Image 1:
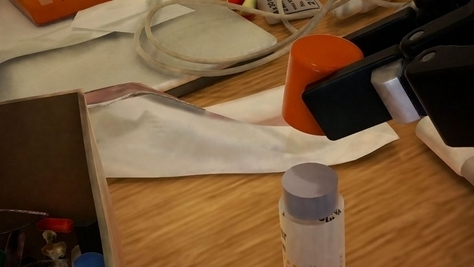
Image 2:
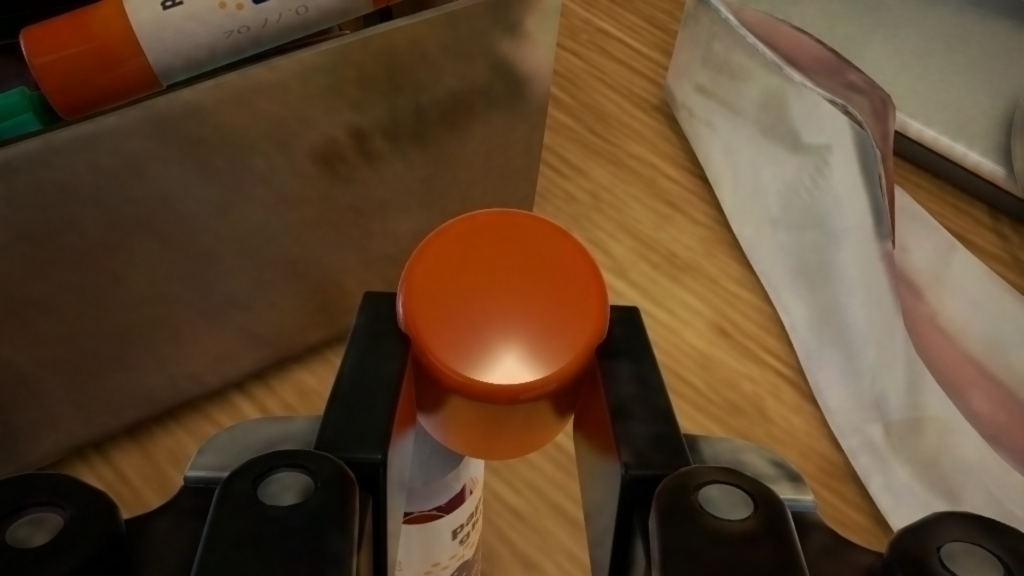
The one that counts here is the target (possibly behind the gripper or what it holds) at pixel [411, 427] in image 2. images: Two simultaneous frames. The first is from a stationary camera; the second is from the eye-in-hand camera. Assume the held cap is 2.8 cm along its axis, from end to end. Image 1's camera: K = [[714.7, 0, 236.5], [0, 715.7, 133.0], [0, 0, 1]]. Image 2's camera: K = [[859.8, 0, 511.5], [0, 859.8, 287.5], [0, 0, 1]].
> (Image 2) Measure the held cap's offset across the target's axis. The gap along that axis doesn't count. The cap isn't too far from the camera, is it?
No, it isn't.
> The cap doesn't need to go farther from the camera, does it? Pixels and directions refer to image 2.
Yes, it does.
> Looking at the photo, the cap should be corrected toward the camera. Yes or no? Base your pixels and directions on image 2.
No
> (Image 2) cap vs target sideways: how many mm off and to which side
13.3 mm, right
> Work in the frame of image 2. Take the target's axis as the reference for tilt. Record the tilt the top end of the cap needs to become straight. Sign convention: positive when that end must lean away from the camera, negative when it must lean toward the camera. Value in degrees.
10°
